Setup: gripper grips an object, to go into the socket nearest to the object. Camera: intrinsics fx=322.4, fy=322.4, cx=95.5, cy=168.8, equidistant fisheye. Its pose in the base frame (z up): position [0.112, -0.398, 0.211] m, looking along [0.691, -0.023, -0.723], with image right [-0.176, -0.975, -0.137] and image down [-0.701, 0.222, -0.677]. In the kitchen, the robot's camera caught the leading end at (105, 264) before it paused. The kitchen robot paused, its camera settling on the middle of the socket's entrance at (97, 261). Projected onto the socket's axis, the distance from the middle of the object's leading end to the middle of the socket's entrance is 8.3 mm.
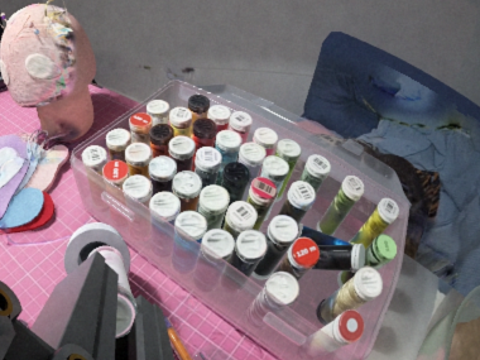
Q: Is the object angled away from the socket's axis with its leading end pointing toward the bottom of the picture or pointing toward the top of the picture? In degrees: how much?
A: Can't tell exactly from this view: somewhere between 10.0° up and 24.0° down. I'd look again from closer, or from another side.
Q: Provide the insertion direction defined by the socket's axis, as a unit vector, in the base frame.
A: [0.66, 0.00, -0.75]
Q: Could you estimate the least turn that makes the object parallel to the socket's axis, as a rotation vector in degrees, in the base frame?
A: [0, 4, 0]
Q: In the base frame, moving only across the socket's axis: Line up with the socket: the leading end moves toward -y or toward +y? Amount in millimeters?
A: 3.9 mm +y
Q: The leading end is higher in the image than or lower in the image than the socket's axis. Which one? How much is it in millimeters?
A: 0.5 mm higher
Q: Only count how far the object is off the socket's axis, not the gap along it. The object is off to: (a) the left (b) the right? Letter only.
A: b
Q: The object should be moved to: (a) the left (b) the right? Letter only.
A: a
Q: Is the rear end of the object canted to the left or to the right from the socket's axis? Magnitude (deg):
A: Can't tell exactly from this view: probably between 20.0° left and 14.0° right. A closer look or another angle would help.
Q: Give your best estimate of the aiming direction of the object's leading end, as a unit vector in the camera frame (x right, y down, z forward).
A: [-0.02, -0.03, 1.00]
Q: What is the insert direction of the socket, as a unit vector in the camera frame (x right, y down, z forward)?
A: [-0.01, 0.05, 1.00]
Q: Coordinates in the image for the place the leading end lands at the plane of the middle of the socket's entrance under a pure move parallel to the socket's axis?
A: (104, 260)
